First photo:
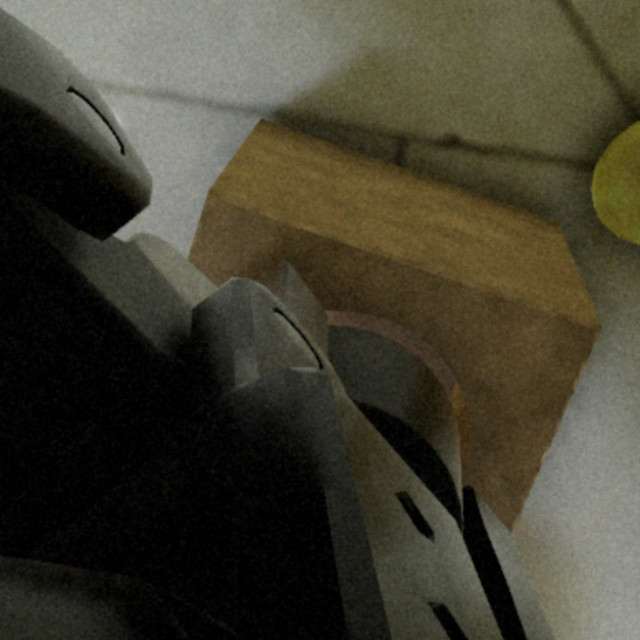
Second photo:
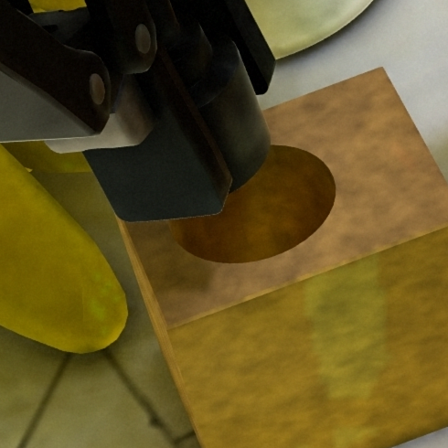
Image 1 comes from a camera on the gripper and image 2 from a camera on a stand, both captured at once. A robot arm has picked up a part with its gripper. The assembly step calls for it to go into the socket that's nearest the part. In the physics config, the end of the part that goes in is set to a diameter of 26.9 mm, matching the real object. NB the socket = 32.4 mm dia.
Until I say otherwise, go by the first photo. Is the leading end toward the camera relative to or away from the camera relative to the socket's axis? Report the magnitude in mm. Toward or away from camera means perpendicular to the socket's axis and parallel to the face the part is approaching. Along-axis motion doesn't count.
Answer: toward, 6.6 mm
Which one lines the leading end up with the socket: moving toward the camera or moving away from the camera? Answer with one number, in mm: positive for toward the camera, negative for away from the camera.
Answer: -6.6
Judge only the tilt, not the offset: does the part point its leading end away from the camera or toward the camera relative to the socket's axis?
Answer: away
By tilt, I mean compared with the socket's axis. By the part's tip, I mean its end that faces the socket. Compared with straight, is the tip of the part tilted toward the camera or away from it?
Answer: The tip is tilted 4° away from the camera.
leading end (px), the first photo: (335, 441)
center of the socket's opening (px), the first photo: (339, 433)
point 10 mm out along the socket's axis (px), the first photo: (333, 469)
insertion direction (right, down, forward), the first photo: [0.06, -0.30, 0.95]
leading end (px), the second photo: (201, 156)
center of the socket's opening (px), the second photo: (251, 203)
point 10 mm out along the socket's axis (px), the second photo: (239, 163)
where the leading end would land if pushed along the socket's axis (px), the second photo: (221, 219)
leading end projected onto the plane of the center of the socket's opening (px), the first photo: (344, 384)
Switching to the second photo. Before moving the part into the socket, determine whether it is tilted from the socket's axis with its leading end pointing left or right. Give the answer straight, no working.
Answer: right
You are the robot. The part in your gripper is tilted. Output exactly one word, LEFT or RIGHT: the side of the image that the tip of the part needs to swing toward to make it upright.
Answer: LEFT
